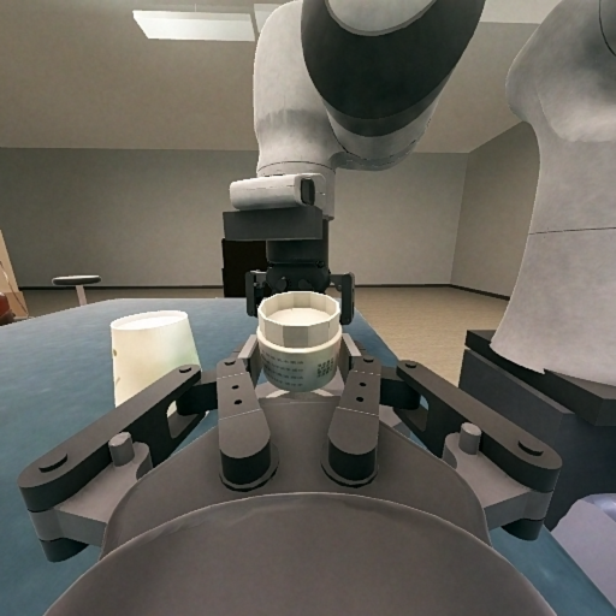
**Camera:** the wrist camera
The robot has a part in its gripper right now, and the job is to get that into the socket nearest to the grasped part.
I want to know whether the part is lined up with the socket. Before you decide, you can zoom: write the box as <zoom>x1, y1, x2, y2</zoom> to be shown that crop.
<zoom>190, 310, 410, 530</zoom>
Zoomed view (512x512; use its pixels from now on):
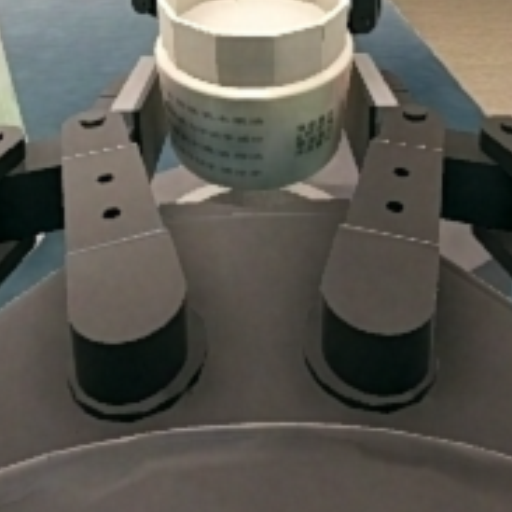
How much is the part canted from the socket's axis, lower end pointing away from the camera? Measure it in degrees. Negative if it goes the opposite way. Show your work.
If it were straight, the part would be seen about 62° from end-on
It's seen about 51° from end-on
Its upper end leans 62 - 51 = 11° towards the camera, so its lower end points away from the camera
Answer: +11
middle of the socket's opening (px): [255, 238]
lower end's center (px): [256, 129]
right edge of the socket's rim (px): [343, 236]
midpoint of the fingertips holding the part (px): [255, 91]
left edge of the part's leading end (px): [171, 131]
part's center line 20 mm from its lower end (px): [255, 70]
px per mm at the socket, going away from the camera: 2.2
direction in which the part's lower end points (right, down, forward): [0.00, 0.90, 0.43]
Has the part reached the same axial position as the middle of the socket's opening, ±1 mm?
no
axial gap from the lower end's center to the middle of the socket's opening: 36.2 mm
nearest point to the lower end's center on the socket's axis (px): [254, 129]
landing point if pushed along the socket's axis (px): [257, 238]
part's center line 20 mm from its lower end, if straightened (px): [255, 63]
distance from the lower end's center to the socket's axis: 0.6 mm
